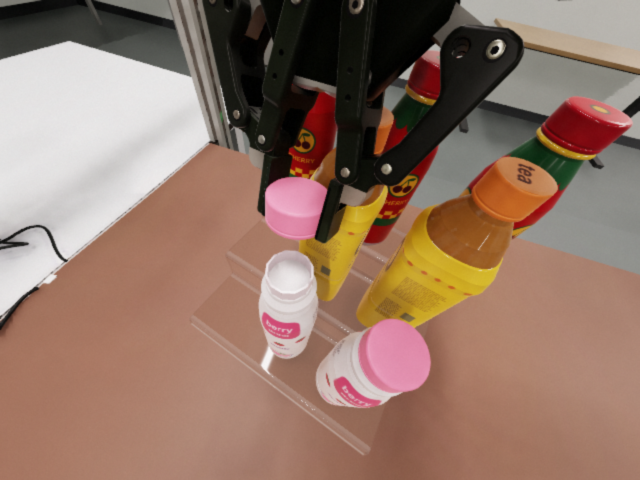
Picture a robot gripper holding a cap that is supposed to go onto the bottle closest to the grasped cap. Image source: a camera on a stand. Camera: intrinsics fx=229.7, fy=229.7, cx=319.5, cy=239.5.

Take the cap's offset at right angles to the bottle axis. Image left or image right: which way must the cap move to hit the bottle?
Image left

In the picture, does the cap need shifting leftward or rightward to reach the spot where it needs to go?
It needs shifting leftward.

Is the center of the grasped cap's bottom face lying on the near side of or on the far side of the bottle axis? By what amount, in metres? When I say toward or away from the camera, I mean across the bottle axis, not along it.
far side, 0.022 m

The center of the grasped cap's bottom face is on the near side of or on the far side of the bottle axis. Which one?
far side

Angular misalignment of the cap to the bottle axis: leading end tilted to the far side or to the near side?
near side

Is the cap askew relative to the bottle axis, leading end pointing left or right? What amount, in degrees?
left, 1°
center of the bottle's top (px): (289, 270)
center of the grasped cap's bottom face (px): (296, 218)
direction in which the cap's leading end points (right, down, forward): [-0.14, 0.69, 0.71]
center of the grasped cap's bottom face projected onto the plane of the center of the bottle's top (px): (295, 244)
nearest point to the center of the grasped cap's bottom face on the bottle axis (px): (290, 246)
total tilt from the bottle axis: 9°
